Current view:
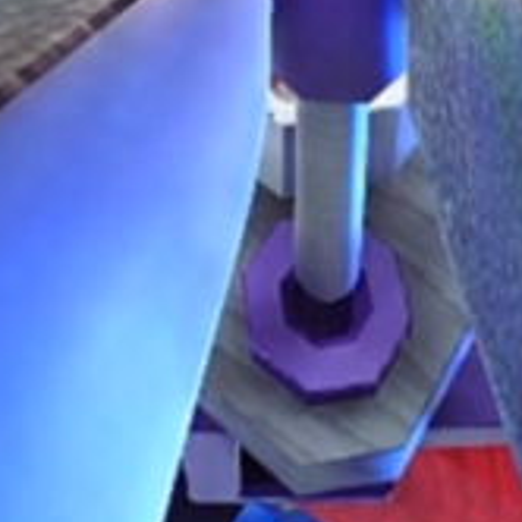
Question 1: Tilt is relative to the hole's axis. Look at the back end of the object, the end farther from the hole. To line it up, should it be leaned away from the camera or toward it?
Toward it
